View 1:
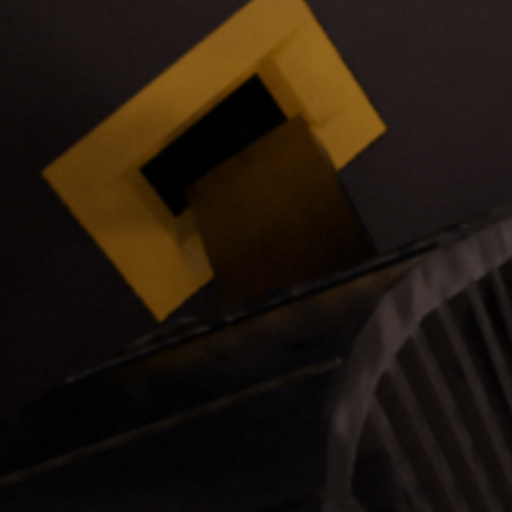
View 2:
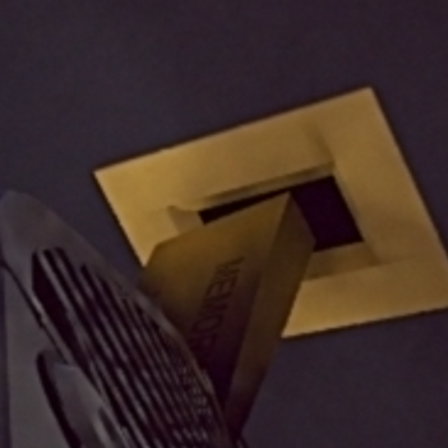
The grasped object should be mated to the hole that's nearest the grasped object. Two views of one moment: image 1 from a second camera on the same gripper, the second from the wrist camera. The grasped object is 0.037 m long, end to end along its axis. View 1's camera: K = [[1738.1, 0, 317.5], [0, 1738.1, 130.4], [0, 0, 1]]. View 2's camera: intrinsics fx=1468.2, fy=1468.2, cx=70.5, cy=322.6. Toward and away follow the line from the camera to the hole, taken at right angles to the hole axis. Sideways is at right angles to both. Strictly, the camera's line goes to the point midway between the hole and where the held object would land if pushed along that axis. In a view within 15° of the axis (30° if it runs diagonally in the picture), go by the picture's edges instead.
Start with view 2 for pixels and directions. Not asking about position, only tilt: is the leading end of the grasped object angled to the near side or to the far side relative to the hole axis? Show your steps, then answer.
Leading end at (234, 242)
10 mm back along its center line: (207, 307)
If it were straight, that would be at (173, 312)
The difference has a component of 22.8 px to the near side
At about 10.4 px/mm, that's 22.8 / 10.4 = 2.2 mm
Its tail end leans asin(2.2 / 10) = 13° that way, so its leading end points to the far side
Final answer: far side
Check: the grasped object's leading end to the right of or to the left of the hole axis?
left
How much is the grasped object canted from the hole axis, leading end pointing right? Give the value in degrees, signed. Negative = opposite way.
-9
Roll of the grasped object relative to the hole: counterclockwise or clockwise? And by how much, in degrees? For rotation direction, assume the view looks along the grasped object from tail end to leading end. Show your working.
Across its leading end, its midline runs from (221, 218) to (247, 266)
Matched to the hole, that would run from (221, 217) to (247, 267)
So it's rolled about 1° counterclockwise
Final answer: 1° counterclockwise
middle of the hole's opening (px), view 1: (222, 150)
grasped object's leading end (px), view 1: (256, 169)
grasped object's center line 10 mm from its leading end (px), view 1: (279, 226)
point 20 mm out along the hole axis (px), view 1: (330, 229)
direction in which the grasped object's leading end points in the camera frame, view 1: [-0.21, -0.42, 0.88]
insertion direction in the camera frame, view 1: [-0.44, -0.28, 0.85]
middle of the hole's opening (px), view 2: (270, 235)
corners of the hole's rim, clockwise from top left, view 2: (173, 211), (331, 170), (373, 260), (215, 293)
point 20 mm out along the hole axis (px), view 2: (147, 381)
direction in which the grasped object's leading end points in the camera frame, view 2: [0.28, -0.49, 0.82]
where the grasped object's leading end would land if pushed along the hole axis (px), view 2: (253, 220)
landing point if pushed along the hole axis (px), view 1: (239, 157)
